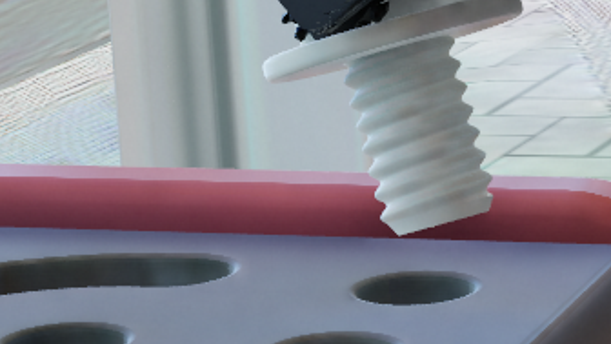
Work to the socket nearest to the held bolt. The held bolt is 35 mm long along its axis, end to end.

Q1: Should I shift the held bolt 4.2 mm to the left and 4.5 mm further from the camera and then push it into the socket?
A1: Not yet. Tilt the held bolt's top 12° to the right and 14° nearer to the camera, pivoting on its bottom. Then make that move, and guide it straight in.
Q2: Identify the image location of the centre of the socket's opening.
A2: (415, 288)
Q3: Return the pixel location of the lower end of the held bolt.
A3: (444, 223)
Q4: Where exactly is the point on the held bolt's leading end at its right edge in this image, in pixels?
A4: (496, 209)
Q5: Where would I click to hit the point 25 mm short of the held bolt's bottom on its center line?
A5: (392, 34)
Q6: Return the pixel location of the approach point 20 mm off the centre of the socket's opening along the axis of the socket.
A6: (405, 137)
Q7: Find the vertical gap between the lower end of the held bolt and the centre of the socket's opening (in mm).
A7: 9.5 mm
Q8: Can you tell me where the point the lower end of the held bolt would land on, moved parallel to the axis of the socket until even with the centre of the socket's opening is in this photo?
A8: (448, 295)
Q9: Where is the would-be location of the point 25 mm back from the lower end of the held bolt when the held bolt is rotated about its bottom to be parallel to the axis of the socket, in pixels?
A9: (431, 30)
